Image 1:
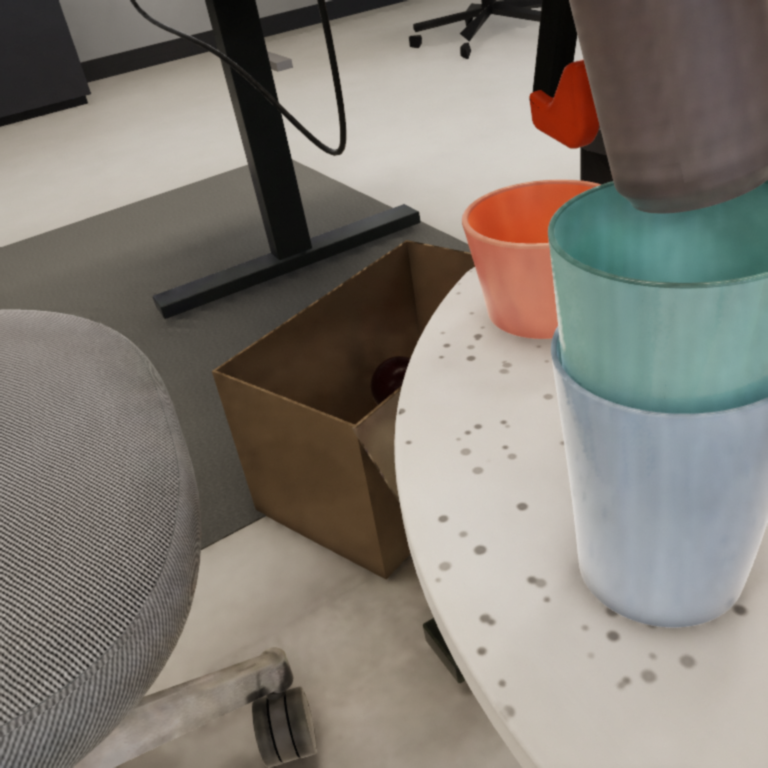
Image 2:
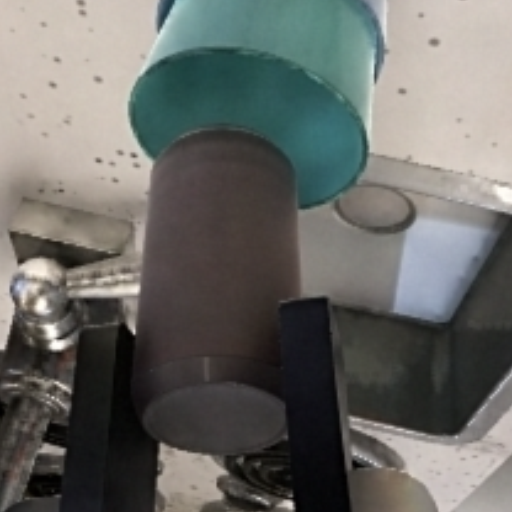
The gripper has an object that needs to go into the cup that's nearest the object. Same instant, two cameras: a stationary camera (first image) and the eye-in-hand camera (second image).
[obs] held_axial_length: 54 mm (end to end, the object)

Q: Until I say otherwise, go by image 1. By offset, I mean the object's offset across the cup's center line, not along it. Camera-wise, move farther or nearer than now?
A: Farther
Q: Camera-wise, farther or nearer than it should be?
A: Nearer
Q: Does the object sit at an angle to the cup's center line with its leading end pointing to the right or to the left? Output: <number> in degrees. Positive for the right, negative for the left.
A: 14
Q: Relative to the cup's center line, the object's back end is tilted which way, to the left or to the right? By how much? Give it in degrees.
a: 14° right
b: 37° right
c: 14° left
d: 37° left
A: c
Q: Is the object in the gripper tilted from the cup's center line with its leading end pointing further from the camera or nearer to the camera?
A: nearer
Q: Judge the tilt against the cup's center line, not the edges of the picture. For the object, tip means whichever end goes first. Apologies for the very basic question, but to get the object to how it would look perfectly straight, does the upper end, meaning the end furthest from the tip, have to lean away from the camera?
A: No
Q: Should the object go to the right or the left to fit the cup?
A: It should go to the left.
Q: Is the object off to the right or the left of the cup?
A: It's off to the right.
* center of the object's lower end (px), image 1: (700, 183)
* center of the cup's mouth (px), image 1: (681, 222)
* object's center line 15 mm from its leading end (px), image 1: (684, 98)
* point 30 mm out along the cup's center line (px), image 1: (694, 48)
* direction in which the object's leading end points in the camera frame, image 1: [0.36, 0.82, 0.44]
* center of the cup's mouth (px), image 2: (246, 137)
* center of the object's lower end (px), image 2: (223, 169)
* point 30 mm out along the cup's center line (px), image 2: (211, 266)
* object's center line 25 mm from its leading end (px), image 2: (221, 272)
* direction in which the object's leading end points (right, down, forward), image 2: [0.00, -0.78, 0.63]
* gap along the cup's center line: 7.9 mm
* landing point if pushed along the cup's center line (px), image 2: (232, 137)
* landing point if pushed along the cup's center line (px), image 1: (697, 225)
